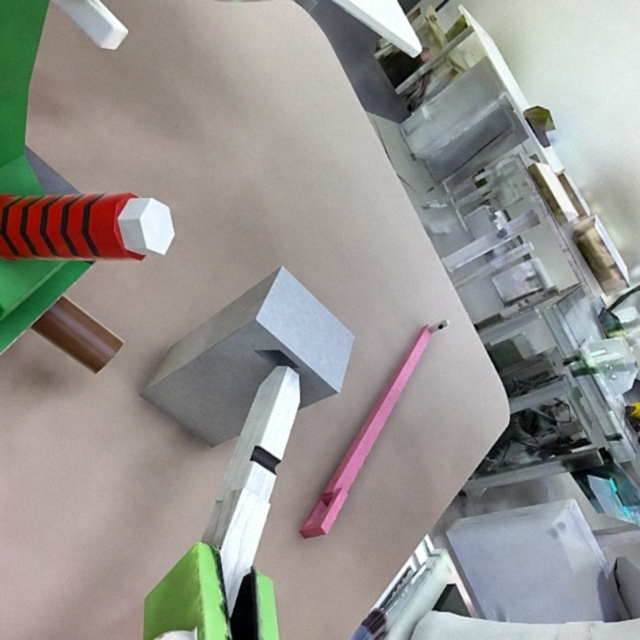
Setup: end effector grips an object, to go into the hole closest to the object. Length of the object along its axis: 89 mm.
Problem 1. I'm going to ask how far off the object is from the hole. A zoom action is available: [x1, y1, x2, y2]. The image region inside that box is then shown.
[200, 310, 360, 470]
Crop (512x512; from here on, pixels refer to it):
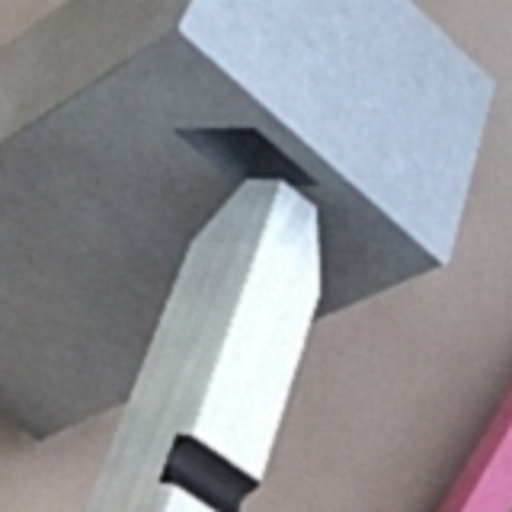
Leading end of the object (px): (282, 192)
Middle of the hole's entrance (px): (246, 157)
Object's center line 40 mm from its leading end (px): (183, 471)
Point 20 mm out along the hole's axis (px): (196, 277)
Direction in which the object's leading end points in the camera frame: [0.23, -0.70, 0.68]
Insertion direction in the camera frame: [0.23, -0.65, 0.72]
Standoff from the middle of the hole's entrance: 2 mm
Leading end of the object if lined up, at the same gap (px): (241, 168)
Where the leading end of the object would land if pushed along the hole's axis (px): (286, 180)
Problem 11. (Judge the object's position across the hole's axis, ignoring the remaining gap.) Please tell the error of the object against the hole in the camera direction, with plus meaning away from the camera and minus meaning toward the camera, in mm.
+1 mm
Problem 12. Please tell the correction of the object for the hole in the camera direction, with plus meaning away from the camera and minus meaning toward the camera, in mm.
-1 mm
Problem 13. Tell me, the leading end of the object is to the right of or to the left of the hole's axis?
Right
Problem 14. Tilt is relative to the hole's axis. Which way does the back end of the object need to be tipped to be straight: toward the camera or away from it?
The back end needs to be tipped toward the camera.
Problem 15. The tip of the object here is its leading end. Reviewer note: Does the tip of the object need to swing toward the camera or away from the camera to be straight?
The tip needs to swing 3° away from the camera.
